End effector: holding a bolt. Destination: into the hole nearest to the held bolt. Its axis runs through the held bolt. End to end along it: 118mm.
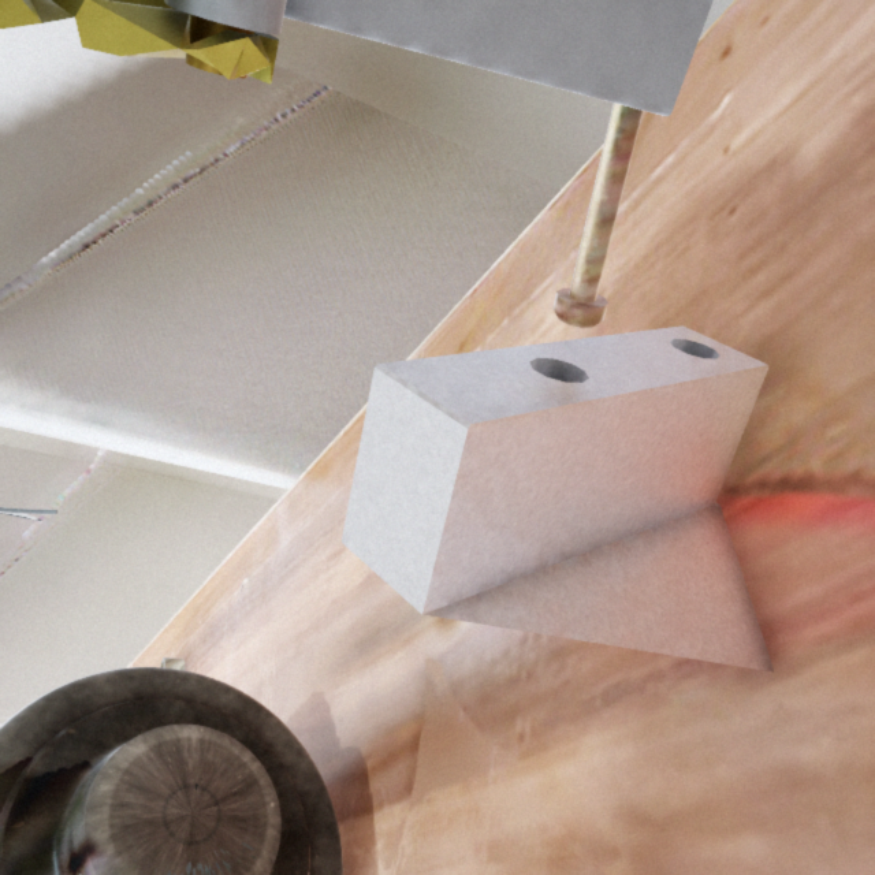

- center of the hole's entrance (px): (559, 370)
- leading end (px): (576, 319)
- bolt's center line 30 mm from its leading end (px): (621, 137)
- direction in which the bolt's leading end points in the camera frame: [-0.15, 0.86, 0.48]
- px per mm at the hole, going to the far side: 1.9
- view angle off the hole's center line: 71 deg
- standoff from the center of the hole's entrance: 8.8 mm
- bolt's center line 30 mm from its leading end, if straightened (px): (629, 137)
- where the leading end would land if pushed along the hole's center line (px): (563, 367)
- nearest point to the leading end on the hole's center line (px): (573, 321)

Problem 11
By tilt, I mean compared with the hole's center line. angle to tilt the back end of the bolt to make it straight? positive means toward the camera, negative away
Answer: -4°

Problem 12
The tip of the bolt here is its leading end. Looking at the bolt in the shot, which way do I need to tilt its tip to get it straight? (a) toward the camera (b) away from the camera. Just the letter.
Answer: a

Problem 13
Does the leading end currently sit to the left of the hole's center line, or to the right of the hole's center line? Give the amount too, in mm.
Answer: right, 0.5 mm

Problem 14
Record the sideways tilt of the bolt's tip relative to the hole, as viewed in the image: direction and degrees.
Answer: Right, 2°

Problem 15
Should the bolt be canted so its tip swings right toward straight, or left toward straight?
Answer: Left

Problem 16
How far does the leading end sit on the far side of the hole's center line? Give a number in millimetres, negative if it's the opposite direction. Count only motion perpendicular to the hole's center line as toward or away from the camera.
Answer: 1.8

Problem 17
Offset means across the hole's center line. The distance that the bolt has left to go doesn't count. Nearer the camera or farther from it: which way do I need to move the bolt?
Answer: Nearer the camera.
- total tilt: 4 deg
